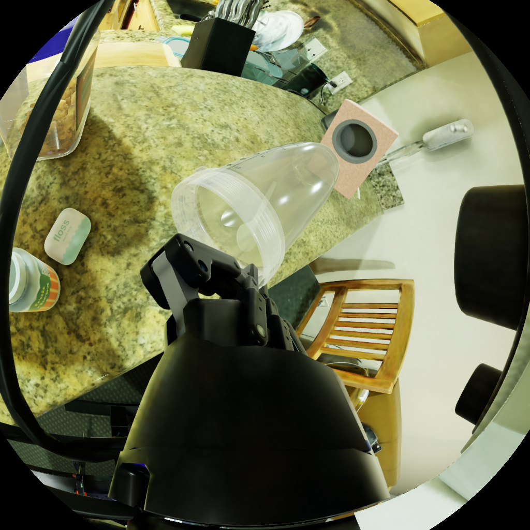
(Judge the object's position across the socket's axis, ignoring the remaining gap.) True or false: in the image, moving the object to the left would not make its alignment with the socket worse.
False
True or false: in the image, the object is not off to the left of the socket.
False
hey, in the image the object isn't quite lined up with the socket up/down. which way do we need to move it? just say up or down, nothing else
up
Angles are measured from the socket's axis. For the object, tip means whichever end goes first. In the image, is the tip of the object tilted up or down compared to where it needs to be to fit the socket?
up
